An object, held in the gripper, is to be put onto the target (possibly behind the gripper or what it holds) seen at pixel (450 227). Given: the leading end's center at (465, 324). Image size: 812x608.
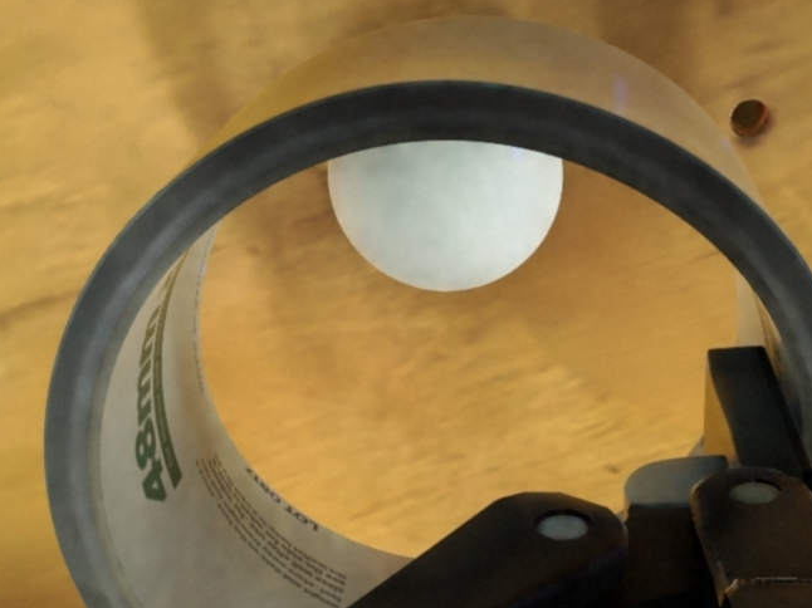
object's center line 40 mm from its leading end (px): (448, 442)
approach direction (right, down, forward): [-0.12, -0.53, 0.84]
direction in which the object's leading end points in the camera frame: [-0.03, -0.35, 0.94]

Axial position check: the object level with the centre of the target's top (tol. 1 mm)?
no
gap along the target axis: 24 mm
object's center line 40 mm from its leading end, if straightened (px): (482, 499)
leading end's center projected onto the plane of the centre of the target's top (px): (458, 245)
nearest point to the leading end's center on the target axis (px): (457, 306)

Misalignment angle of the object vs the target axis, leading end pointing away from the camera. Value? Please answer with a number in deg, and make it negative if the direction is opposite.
12.1

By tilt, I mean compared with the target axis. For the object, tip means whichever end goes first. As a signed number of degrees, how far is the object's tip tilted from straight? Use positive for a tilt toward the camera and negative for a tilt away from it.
-12.1°

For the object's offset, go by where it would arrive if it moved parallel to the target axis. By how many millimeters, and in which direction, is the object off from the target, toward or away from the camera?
3 mm away from the camera

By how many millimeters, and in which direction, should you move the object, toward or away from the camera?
3 mm toward the camera

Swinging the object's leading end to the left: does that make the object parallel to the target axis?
yes

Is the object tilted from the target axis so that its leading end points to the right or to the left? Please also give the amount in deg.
right, 4.8°
